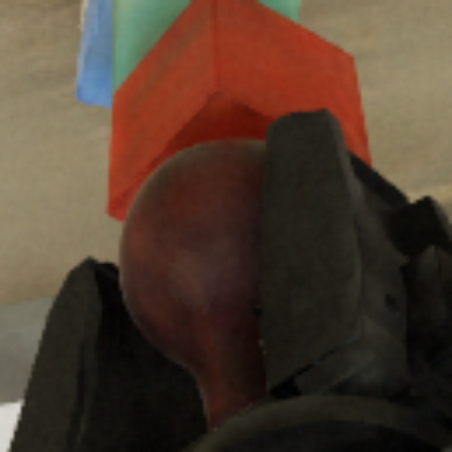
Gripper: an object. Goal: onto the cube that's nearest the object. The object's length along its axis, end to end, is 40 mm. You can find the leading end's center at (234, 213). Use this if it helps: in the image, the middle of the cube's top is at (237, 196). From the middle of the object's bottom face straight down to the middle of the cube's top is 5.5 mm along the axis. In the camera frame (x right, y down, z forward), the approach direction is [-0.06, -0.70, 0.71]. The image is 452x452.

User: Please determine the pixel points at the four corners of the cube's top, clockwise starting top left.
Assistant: (210, 86), (376, 173), (260, 292), (100, 219)
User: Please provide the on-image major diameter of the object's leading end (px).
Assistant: 205
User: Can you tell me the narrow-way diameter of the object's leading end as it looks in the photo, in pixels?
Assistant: 149
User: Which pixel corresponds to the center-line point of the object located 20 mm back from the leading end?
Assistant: (238, 317)
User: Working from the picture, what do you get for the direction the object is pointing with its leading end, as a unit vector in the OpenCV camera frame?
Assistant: [-0.05, -0.70, 0.71]
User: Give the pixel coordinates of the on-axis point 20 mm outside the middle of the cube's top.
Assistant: (241, 295)
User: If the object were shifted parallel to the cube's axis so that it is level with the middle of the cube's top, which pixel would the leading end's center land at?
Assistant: (233, 187)
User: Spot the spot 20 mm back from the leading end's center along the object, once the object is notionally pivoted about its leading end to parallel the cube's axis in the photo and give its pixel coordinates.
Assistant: (239, 316)
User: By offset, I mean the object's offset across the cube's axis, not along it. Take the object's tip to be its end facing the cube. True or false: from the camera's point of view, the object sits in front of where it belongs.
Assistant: True
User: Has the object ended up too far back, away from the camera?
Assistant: No
